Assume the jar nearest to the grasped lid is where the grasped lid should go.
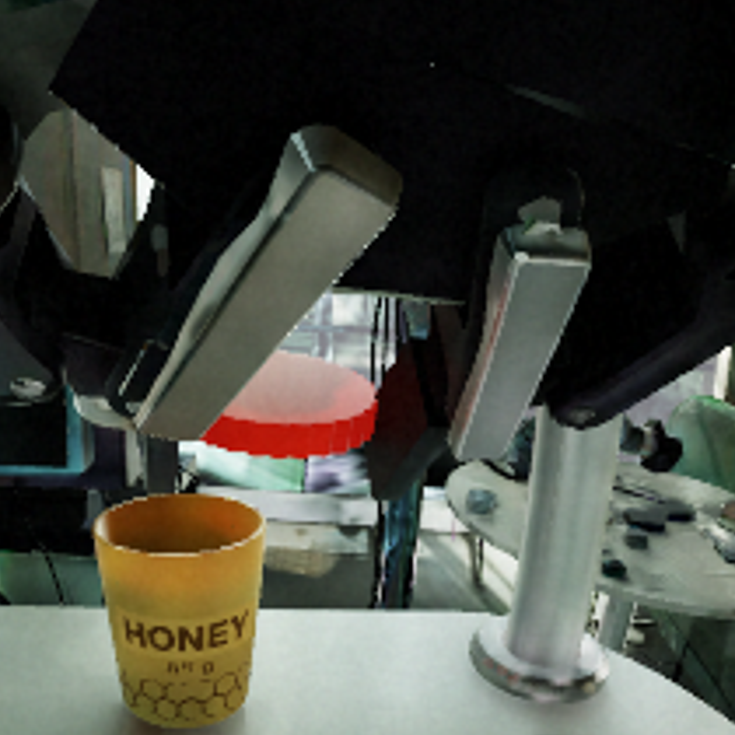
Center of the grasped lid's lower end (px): (269, 412)
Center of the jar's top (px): (179, 520)
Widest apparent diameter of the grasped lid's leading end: 214 px
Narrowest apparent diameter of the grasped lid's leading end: 82 px
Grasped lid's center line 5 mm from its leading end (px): (270, 392)
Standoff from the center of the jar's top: 30.0 mm
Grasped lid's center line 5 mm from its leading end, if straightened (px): (269, 391)
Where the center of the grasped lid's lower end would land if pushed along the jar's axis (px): (268, 531)
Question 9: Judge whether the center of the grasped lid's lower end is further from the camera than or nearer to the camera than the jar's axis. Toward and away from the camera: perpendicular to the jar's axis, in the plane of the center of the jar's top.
Nearer
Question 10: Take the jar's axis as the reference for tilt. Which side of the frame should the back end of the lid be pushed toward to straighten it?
Left
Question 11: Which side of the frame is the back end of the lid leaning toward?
Right
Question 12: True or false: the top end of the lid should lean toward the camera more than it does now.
False
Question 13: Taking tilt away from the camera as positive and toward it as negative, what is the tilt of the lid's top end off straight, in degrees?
-9.7°
